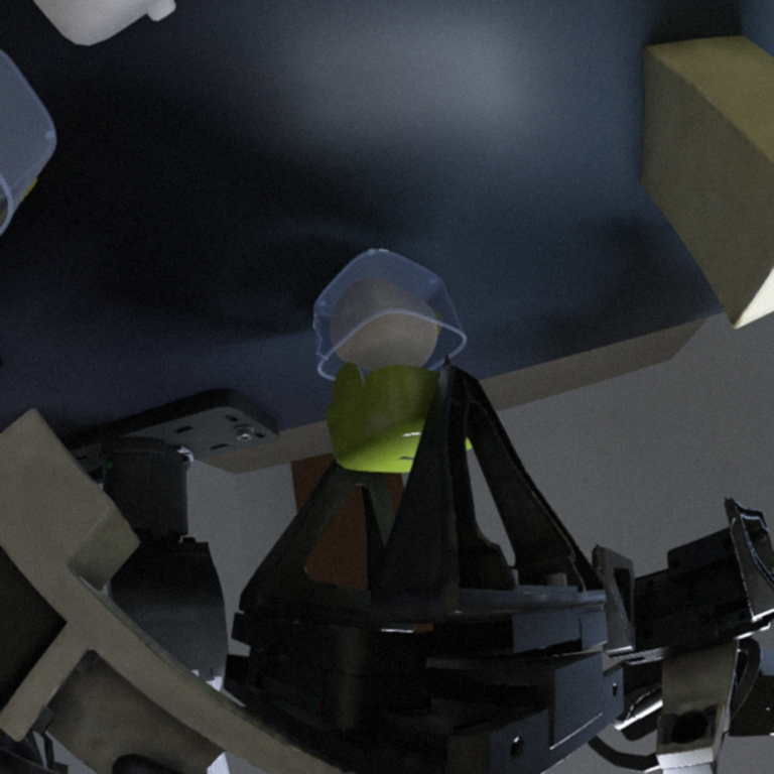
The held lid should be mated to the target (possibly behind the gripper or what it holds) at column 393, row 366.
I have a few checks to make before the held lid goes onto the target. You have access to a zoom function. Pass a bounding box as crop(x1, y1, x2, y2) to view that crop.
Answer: crop(290, 310, 480, 500)
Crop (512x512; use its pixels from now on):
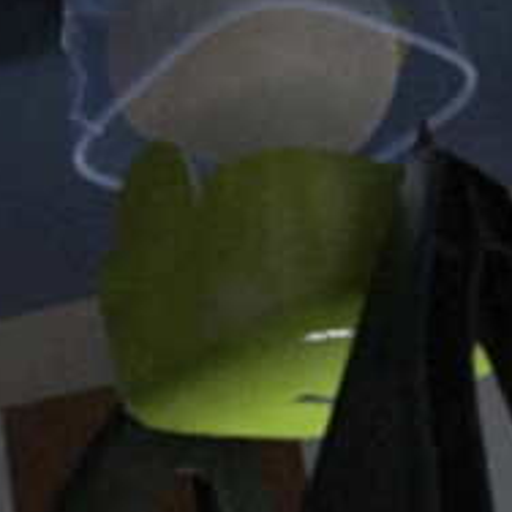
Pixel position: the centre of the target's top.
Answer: (278, 150)
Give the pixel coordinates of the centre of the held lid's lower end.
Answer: (284, 181)
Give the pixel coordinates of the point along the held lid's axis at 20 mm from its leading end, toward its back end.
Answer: (311, 319)
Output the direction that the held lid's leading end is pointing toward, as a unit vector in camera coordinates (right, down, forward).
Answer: [-0.16, -0.88, 0.44]
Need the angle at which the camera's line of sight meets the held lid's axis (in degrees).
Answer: 62
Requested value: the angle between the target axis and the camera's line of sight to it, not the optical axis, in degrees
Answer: 62
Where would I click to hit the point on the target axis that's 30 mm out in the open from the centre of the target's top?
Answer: (327, 365)
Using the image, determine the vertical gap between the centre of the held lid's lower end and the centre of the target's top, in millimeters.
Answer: 2.8
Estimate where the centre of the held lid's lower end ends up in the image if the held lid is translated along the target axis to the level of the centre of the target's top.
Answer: (280, 163)
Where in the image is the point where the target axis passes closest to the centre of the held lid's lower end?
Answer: (282, 169)
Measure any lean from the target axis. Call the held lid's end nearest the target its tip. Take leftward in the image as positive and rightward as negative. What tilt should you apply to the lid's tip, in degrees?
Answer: 2°
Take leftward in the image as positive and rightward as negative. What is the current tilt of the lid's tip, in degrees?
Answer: -2°
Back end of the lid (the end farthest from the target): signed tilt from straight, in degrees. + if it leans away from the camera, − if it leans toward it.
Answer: -2°
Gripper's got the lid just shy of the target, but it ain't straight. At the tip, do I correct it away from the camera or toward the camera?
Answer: Toward
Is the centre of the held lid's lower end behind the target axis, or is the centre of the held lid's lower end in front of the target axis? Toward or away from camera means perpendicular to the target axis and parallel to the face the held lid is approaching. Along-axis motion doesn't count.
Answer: behind
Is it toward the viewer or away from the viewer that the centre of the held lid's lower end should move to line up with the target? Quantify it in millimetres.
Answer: 3.8 mm toward
